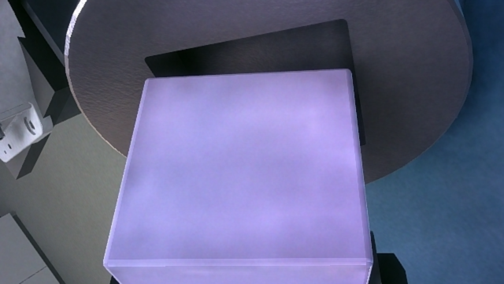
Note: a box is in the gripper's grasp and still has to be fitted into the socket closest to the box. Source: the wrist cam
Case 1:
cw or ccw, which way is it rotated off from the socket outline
cw
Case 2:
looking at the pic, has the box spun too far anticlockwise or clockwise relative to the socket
clockwise
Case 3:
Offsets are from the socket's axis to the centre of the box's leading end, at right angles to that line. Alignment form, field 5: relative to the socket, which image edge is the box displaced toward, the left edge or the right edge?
Left edge
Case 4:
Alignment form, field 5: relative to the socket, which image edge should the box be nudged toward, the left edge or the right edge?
Right edge
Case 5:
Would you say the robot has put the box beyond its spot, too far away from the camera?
Yes
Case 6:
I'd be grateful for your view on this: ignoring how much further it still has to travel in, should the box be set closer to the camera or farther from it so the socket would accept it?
closer
